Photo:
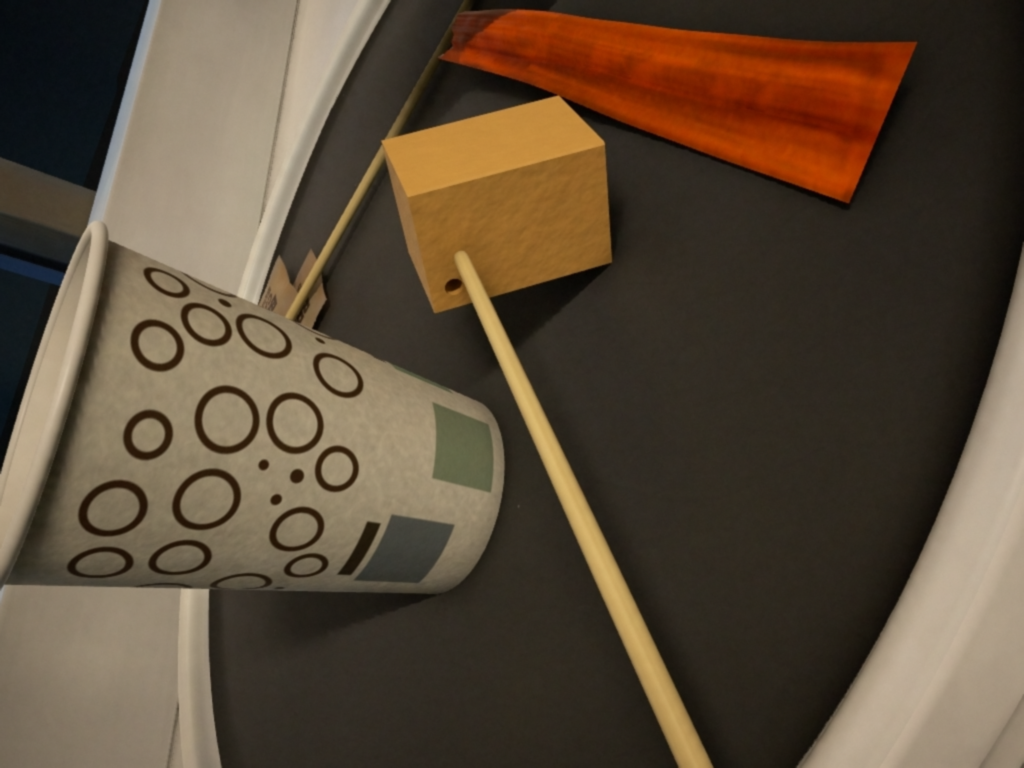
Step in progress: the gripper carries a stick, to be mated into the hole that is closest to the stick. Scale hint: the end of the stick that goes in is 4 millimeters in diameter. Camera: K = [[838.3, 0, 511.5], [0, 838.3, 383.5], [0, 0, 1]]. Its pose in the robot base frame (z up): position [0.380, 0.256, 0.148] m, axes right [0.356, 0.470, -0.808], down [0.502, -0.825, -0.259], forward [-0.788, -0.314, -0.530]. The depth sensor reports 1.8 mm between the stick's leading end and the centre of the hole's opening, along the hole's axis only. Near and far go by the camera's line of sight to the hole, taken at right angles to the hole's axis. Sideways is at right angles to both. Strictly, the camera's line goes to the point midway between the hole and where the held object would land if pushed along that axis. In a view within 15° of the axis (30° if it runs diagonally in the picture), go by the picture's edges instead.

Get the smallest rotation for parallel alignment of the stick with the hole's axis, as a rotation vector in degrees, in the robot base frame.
[-1, -7, 7]
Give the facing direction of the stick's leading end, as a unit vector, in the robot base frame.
[-0.96, 0.25, 0.12]
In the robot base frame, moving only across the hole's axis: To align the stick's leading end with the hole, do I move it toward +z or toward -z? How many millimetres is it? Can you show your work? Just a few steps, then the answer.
Move to the right ≈ -4.8 mm, along [0.10, 0.79, -0.61]
Move away from the viewer ≈ 8.9 mm, along [-0.07, -0.60, -0.79]
z: -4.8 × -0.61 + 8.9 × -0.79 = -4.1 mm
Final answer: -z, 4.1 mm
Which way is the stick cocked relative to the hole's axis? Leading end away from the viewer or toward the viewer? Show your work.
If it were straight, the stick would be seen about 32° from end-on
It's seen about 42° from end-on
Its back end leans 42 - 32 = 10° away from the viewer, so its leading end points toward the viewer
Final answer: Toward
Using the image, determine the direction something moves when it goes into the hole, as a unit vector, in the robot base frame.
[-0.99, 0.12, 0.00]
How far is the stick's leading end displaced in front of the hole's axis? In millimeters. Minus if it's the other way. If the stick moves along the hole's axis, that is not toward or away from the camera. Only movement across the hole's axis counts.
8.9
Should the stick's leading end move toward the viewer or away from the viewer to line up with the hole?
Away
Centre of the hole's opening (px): (454, 286)
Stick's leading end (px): (459, 254)
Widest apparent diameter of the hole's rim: 19 px
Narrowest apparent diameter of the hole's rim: 16 px
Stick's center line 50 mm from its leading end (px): (530, 407)
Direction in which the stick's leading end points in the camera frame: [-0.33, -0.72, 0.62]
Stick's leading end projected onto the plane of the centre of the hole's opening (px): (457, 250)
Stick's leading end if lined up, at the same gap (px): (455, 290)
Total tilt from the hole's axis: 10°
